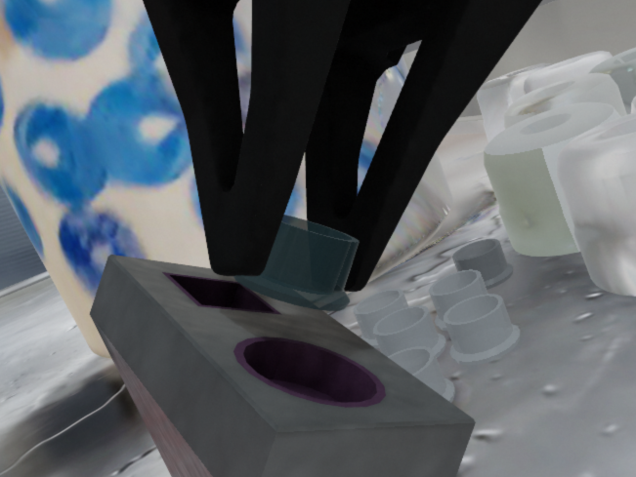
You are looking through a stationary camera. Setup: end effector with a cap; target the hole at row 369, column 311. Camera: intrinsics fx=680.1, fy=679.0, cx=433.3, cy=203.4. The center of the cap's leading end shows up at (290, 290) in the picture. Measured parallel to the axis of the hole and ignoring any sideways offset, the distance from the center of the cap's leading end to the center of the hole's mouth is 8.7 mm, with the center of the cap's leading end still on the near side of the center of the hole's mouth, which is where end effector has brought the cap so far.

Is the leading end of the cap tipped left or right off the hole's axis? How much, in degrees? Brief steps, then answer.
Leading end at (290, 290)
10 mm back along its center line: (306, 241)
If it were straight, that would be at (307, 242)
The difference has a component of 1.1 px left
At about 5.29 px/mm, that's 1.1 / 5.29 = 0.2 mm
Its rear end leans asin(0.2 / 10) = 1° that way, so its leading end points right
Final answer: 1° right
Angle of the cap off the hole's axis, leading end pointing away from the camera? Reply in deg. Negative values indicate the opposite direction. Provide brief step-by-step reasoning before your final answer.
If it were straight, the cap would be seen about 76° from end-on
It's seen about 79° from end-on
Its rear end leans 79 - 76 = 3° farther from the camera, so its leading end points closer to the camera
Final answer: -3
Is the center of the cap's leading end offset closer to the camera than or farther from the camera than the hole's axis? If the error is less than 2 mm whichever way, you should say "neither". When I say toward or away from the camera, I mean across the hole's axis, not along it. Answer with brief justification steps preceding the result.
Leading end at (290, 290), hole at (311, 369)
Gap along the axis ≈ 8.7 mm
Pushed straight in, it lands at (276, 333)
Its miss has a component of 24.1 px farther from the camera
Scale that way ≈ 1.79 px/mm
Offset = 24.1 / 1.79 = 13.5 mm
Final answer: Farther
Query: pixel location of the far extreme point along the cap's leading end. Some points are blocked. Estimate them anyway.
(295, 281)
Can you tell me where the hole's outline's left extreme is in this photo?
(244, 348)
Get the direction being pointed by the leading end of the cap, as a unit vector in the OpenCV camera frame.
[-0.31, 0.95, 0.01]
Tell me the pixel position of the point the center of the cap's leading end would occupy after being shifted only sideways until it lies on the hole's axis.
(327, 322)
